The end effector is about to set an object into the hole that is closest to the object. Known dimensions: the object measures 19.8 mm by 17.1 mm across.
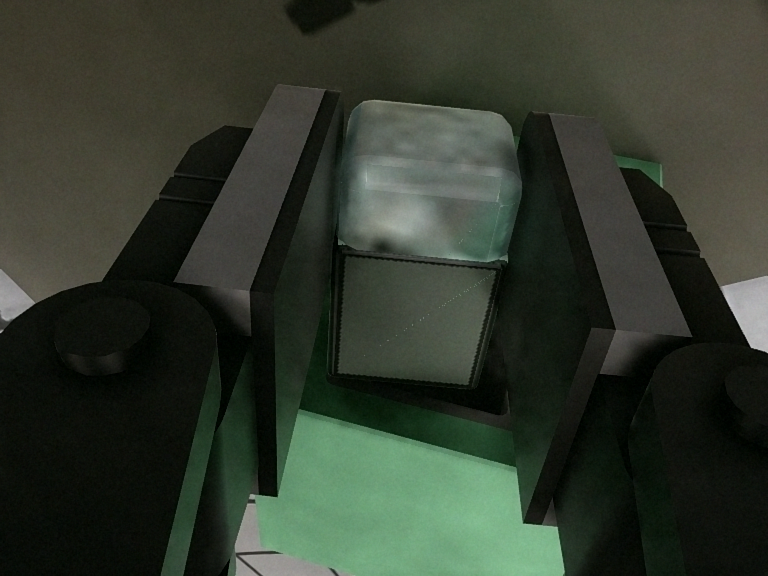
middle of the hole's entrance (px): (439,345)
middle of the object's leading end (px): (403,340)
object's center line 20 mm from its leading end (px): (420,223)
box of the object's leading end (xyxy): [325, 294, 477, 393]
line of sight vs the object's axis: 45°
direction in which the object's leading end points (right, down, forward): [-0.09, 0.75, 0.66]
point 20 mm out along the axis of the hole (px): (457,233)
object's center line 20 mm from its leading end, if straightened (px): (416,225)
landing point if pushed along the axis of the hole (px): (402,350)
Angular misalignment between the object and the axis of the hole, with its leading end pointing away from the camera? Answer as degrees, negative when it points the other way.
-1
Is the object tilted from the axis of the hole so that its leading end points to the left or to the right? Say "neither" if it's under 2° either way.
neither
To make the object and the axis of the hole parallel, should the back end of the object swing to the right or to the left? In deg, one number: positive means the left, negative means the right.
+1
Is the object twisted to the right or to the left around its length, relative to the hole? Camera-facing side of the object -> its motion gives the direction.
right
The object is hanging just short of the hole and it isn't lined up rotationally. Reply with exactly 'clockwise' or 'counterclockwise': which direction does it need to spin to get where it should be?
clockwise
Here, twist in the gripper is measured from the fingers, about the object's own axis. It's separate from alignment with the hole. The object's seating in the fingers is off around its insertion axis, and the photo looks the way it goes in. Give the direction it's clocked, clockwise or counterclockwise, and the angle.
counterclockwise, 2°
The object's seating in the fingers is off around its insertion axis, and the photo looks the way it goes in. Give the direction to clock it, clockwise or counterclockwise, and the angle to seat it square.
clockwise, 2°
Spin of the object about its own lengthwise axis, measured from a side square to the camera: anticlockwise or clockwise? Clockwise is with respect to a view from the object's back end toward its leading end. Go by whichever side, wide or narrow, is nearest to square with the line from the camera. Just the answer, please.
anticlockwise
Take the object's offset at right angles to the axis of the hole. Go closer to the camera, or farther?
Farther.
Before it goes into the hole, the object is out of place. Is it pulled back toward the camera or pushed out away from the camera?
Pulled back
